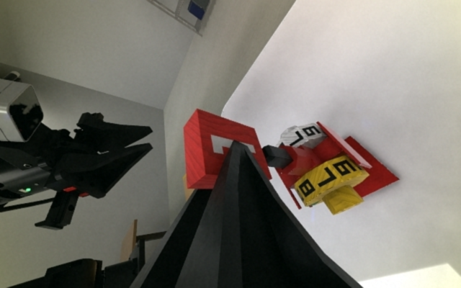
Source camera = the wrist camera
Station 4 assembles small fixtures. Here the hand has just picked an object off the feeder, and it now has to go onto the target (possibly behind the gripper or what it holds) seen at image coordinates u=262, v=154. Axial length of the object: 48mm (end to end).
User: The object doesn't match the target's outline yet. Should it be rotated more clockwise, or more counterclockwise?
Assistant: It should be rotated more counterclockwise.

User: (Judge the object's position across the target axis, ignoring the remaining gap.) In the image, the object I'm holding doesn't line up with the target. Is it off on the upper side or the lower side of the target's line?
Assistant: lower

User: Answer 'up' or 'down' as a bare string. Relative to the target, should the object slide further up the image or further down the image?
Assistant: up

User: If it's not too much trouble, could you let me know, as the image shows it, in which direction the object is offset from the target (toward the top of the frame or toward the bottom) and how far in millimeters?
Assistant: Toward the bottom of the frame, 3.3 mm

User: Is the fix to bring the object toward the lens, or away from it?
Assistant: Toward the lens, 1.7 mm.

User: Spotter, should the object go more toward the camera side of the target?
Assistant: Yes

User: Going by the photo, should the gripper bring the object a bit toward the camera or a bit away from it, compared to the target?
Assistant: A bit toward the camera, 1.7 mm.
